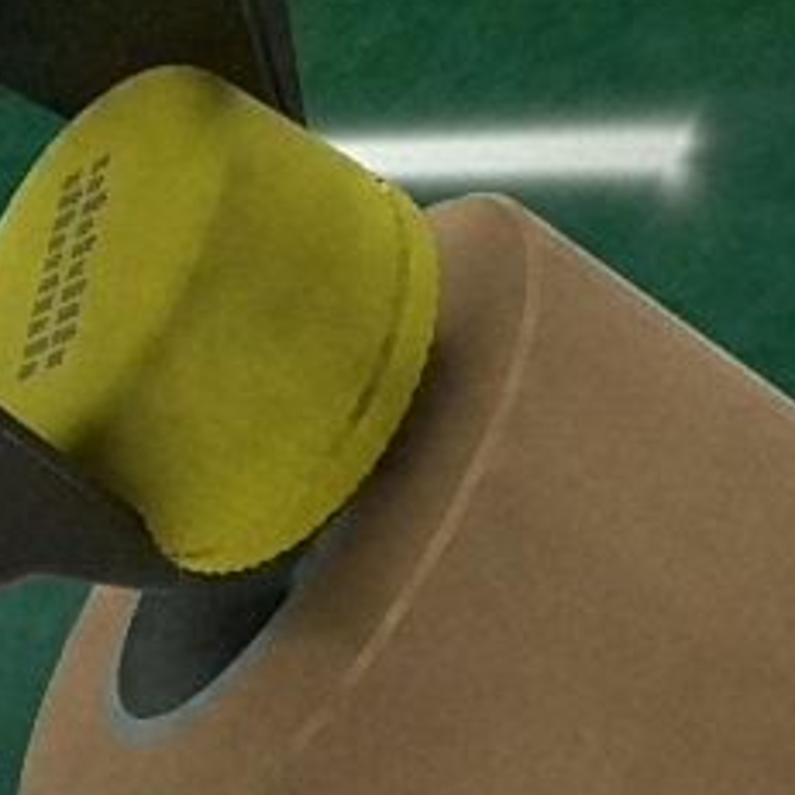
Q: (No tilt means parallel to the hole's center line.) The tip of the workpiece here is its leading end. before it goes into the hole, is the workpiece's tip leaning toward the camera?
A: no
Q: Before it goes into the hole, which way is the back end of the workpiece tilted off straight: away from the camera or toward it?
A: The back end is tilted 18° toward the camera.
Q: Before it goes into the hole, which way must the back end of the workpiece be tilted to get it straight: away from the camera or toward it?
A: The back end must be tilted 18° away from the camera.
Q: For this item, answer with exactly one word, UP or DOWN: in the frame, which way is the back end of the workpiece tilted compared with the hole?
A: DOWN
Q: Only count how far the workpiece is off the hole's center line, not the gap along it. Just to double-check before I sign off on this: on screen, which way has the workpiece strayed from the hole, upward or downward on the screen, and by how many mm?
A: Upward, 12.0 mm
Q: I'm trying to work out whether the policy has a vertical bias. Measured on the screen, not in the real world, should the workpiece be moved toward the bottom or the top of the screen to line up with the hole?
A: Bottom
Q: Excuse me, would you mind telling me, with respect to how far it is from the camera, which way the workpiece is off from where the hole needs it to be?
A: Too near the camera
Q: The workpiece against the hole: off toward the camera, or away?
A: toward the camera
